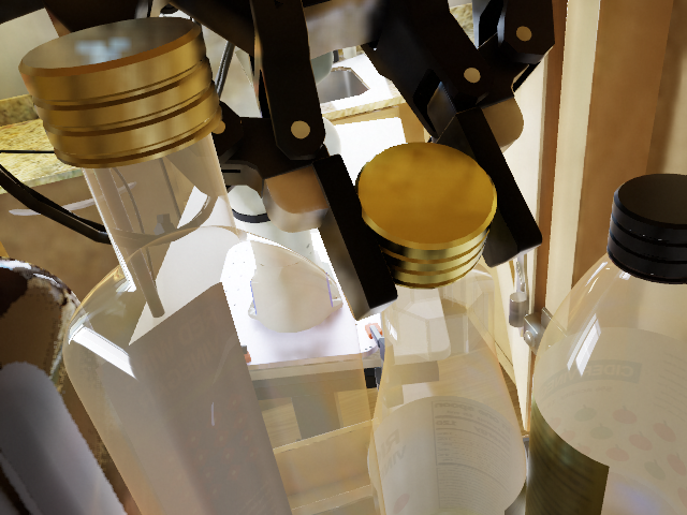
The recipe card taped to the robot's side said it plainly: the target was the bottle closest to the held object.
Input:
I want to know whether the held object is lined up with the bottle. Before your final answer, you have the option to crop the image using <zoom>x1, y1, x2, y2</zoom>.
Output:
<zoom>290, 110, 570, 390</zoom>
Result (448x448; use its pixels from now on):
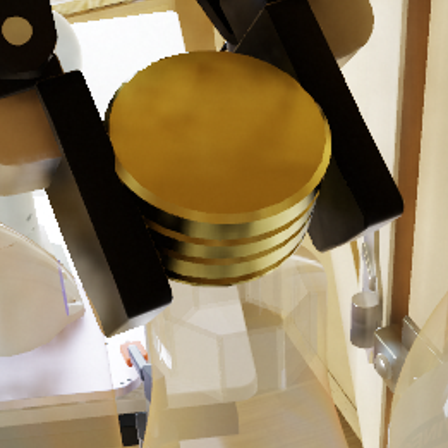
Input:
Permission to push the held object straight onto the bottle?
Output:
No. Tilt the held object's rear end 9° left and 20° farther from the camera, pivoting on its leading end. Move the held object 3.8 mm right and 2.2 mm farther from the camera. Then push it straight on.
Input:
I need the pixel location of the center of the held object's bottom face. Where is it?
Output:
[205, 199]
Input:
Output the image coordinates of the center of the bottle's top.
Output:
[233, 281]
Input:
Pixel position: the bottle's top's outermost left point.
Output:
[141, 287]
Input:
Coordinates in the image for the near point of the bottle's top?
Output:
[238, 343]
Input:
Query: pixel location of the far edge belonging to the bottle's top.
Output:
[229, 229]
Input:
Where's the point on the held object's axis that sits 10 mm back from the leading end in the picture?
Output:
[211, 160]
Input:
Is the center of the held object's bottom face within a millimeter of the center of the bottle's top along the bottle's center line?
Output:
No
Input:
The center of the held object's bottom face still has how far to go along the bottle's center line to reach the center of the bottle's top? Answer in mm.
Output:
18.9 mm
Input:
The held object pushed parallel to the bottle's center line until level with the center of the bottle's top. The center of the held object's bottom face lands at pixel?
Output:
[211, 290]
